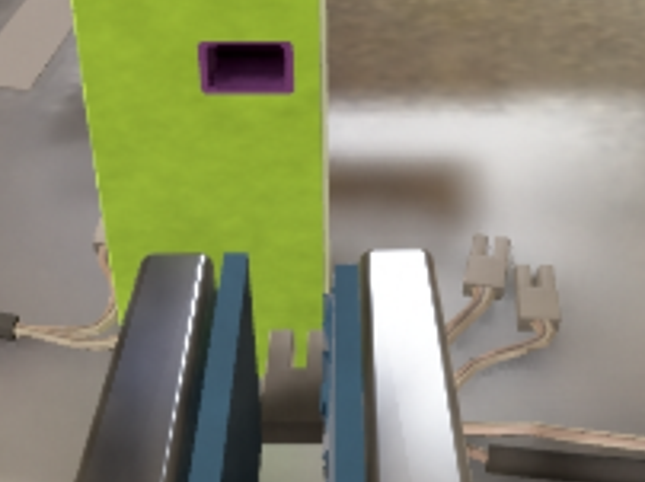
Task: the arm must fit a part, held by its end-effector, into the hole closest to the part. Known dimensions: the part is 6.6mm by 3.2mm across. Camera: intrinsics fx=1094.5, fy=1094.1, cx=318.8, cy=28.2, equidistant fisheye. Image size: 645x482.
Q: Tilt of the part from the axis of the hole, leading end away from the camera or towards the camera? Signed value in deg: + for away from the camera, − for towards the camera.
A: 3
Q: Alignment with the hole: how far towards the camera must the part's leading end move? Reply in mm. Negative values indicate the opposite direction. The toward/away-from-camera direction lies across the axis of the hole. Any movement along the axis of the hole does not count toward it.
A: 10.0
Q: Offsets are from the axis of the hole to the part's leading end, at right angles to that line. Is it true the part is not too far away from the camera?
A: No
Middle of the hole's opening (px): [246, 68]
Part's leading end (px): [302, 340]
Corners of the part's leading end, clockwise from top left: [269, 328], [332, 328], [333, 352], [272, 352]
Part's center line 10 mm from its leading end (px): [296, 410]
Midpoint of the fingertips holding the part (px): [291, 345]
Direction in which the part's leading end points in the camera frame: [0.04, -0.43, 0.90]
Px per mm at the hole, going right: 8.3
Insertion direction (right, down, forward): [0.03, -0.47, 0.88]
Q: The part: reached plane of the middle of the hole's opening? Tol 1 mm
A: No
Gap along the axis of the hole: 35.2 mm
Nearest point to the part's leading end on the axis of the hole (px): [215, 255]
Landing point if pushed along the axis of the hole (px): [313, 144]
